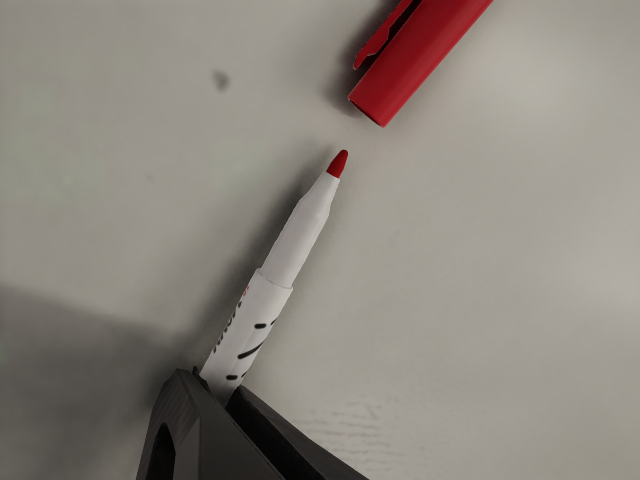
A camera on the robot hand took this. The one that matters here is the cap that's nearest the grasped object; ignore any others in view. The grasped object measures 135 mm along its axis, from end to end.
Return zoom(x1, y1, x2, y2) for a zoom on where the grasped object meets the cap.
zoom(190, 40, 430, 280)
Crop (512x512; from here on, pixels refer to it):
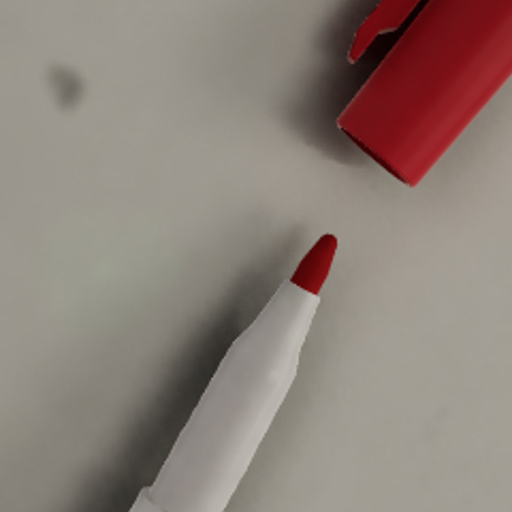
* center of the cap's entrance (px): (374, 156)
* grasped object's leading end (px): (332, 234)
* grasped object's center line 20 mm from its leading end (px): (245, 393)
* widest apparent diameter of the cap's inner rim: 89 px
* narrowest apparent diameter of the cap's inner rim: 6 px
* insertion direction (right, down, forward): [0.64, -0.76, -0.15]
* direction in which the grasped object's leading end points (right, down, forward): [0.48, -0.86, -0.16]
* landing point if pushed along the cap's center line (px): (386, 169)
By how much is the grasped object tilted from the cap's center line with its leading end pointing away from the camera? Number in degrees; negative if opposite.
0.1
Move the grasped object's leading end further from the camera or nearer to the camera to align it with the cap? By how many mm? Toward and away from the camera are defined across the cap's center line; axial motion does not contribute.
Can't tell exactly from this view: probably between 11.0 mm nearer and 4.0 mm further. I'd look again from closer, or from another side.
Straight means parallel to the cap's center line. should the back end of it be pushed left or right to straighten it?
left
